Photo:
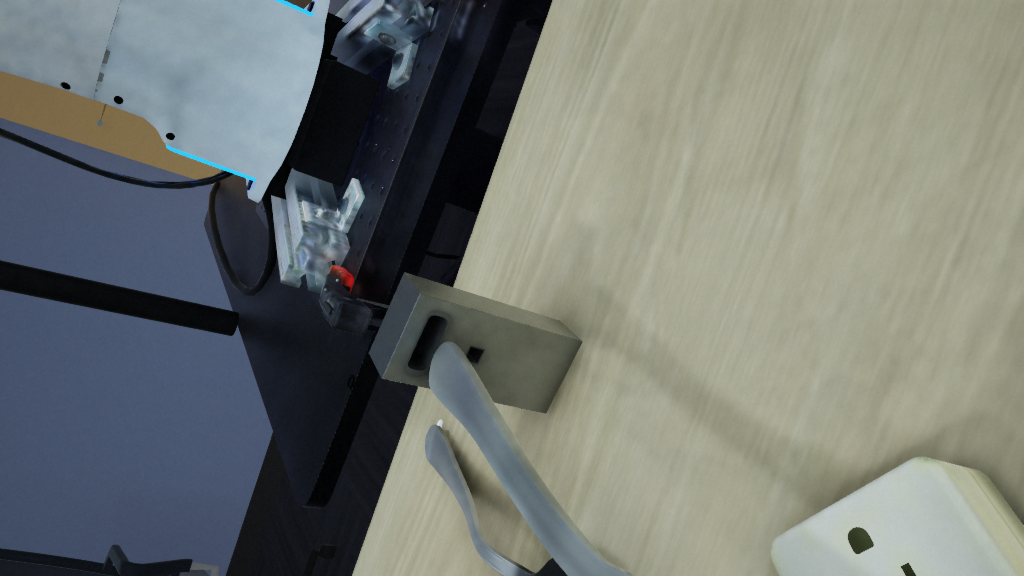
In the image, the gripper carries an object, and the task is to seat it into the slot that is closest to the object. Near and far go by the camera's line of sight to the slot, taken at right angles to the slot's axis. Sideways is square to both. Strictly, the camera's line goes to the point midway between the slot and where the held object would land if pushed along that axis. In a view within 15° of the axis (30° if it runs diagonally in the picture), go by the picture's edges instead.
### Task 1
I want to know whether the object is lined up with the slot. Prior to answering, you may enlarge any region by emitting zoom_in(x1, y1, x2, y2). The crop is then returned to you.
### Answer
zoom_in(350, 240, 580, 470)
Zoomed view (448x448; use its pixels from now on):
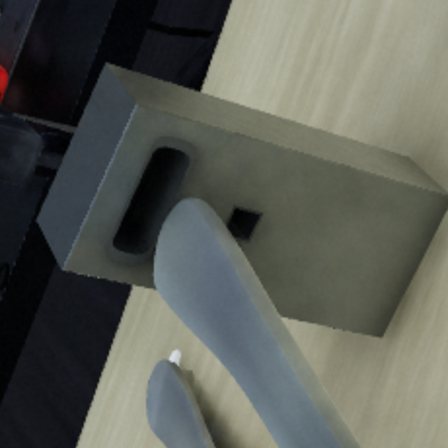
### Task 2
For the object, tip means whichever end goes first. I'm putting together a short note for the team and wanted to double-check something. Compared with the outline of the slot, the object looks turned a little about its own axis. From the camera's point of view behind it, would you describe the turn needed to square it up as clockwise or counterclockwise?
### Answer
Clockwise
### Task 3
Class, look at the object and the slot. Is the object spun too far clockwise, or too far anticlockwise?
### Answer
anticlockwise
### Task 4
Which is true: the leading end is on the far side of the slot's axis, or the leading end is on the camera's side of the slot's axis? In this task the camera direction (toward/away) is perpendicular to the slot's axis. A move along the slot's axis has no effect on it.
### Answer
far side
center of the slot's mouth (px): (152, 201)
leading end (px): (168, 226)
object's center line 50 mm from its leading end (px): (265, 364)
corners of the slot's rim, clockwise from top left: (156, 143), (195, 154), (147, 257), (109, 248)
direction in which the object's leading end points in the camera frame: [-0.41, -0.38, 0.83]
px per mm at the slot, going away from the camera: 4.2
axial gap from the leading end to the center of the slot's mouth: 3.2 mm
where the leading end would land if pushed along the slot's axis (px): (163, 219)
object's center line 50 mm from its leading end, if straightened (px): (264, 367)
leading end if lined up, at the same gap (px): (157, 209)
